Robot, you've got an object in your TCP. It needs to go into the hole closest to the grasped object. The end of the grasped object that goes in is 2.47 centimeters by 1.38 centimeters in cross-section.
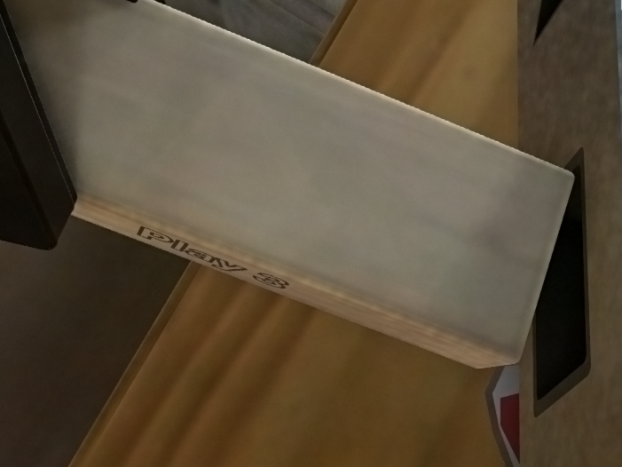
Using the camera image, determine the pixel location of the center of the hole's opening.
(558, 282)
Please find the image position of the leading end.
(527, 274)
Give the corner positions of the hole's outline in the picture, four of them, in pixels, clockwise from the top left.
(580, 161), (586, 360), (536, 402), (534, 216)
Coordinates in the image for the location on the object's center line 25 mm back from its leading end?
(342, 201)
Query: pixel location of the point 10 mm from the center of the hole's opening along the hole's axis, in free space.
(483, 270)
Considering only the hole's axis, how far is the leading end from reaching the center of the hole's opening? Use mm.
5.1 mm
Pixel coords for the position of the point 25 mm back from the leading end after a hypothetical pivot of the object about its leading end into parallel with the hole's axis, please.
(331, 243)
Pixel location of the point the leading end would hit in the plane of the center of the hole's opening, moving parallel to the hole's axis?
(566, 280)
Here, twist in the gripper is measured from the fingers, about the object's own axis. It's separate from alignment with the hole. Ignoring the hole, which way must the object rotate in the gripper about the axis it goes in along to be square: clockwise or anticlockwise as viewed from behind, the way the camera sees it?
anticlockwise
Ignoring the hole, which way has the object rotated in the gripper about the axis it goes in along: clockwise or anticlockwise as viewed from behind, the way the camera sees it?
clockwise
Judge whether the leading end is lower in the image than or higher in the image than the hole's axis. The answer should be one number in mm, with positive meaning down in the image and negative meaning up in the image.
-0.4
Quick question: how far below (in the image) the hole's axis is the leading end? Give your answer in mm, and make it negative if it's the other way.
-0.4
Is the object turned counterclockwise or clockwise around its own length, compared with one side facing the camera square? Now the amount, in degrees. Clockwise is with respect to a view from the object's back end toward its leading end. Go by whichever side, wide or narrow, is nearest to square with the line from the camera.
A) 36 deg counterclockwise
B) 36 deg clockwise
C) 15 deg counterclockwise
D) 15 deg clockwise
C
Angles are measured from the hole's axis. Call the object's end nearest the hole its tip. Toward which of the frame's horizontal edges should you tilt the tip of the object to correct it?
Toward the top edge
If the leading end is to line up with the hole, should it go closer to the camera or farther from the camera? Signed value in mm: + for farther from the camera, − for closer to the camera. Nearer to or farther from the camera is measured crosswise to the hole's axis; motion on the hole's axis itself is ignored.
2.7
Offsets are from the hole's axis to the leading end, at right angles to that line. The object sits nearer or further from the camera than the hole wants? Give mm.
Nearer, 2.7 mm.
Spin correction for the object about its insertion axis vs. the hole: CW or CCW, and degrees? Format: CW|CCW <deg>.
CCW 16
